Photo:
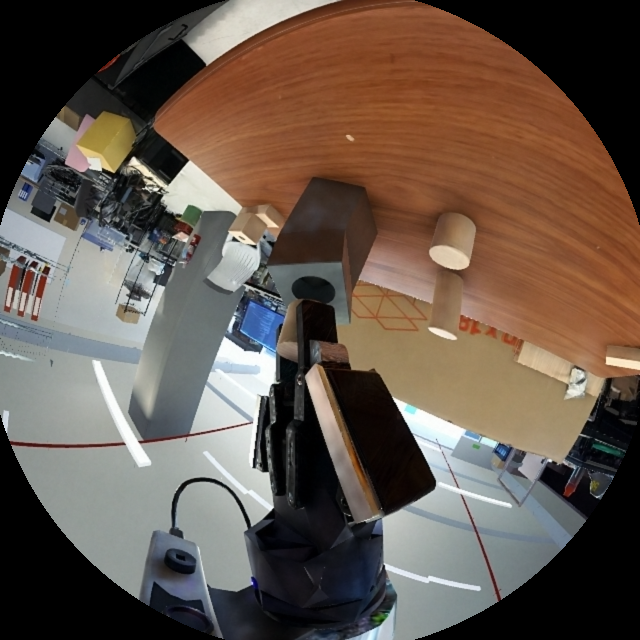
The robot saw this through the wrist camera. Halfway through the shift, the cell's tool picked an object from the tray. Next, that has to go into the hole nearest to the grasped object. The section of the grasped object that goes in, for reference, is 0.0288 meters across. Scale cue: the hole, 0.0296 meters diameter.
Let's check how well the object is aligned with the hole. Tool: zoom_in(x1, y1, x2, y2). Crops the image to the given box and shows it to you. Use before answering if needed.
zoom_in(260, 230, 360, 330)
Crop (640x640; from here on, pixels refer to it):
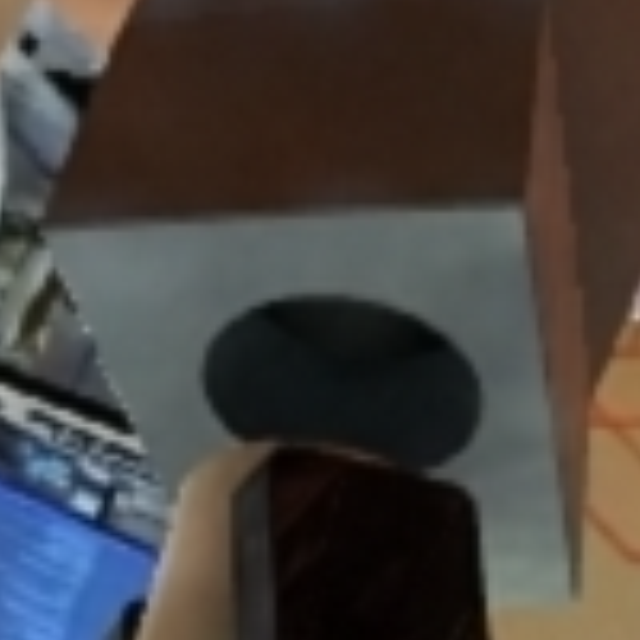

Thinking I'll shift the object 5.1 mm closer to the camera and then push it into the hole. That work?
No. Swing the object's back end 2.6 degrees right, pivoting on its leading end. Then make that move, and push it straight in.

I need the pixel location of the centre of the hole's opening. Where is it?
(341, 395)

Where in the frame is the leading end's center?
(317, 529)

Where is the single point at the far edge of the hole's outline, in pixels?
(325, 478)

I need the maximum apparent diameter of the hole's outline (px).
284

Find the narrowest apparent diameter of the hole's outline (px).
182

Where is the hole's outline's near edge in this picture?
(359, 298)

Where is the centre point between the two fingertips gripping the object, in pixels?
(272, 558)

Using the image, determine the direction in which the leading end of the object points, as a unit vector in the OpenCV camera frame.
[0.17, -0.82, 0.55]

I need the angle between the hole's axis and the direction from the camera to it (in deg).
50.9

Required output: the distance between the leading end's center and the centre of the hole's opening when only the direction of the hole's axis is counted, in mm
13.5

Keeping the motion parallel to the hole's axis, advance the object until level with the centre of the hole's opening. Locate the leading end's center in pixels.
(337, 425)

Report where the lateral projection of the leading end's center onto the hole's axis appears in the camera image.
(321, 500)

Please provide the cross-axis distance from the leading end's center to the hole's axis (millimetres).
5.1
